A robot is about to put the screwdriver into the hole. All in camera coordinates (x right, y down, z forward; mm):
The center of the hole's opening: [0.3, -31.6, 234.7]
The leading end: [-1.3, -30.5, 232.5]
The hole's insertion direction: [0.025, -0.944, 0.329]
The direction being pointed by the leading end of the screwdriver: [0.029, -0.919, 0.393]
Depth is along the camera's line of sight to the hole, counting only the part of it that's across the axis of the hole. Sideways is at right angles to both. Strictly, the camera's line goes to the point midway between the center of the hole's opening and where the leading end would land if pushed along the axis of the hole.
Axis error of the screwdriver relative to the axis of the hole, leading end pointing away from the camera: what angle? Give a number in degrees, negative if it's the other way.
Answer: 4
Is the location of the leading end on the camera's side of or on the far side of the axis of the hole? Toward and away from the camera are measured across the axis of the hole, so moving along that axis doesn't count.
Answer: camera's side
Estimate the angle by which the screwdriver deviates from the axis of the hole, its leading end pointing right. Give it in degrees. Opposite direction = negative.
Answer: 0
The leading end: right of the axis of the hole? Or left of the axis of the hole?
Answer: left
